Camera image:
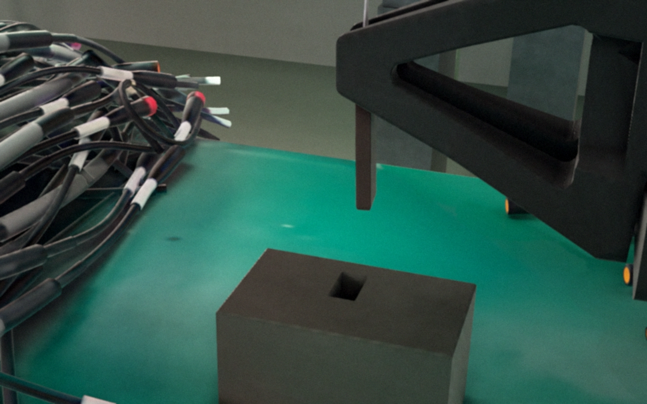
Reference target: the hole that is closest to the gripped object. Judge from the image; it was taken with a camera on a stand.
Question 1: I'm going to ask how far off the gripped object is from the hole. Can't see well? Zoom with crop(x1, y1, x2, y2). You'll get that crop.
crop(220, 90, 510, 380)
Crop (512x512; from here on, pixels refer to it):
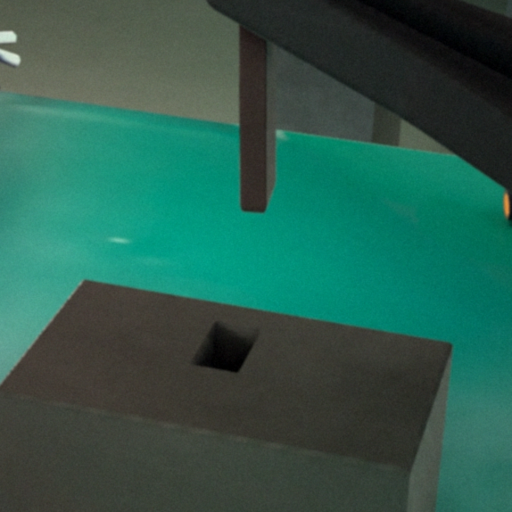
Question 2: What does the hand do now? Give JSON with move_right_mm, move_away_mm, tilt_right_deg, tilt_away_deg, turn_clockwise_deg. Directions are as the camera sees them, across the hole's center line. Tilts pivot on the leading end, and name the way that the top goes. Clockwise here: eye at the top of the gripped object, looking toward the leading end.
{"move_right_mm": -3.9, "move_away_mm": 1.2, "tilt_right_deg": 3, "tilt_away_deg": 0, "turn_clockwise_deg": 6}
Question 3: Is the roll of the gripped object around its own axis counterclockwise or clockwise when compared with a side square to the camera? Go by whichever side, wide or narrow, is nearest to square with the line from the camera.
clockwise
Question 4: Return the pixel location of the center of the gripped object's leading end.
(258, 202)
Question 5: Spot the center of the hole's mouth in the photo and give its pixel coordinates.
(226, 346)
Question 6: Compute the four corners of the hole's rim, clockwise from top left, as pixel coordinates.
(215, 320), (262, 328), (238, 373), (189, 364)
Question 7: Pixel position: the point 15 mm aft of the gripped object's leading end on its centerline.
(258, 109)
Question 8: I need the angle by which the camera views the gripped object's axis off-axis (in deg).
65
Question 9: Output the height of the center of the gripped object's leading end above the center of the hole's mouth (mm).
26.1
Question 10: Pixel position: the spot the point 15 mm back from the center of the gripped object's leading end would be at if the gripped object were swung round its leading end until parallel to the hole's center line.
(262, 110)
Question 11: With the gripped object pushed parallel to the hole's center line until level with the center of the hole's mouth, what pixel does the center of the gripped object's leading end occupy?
(251, 351)
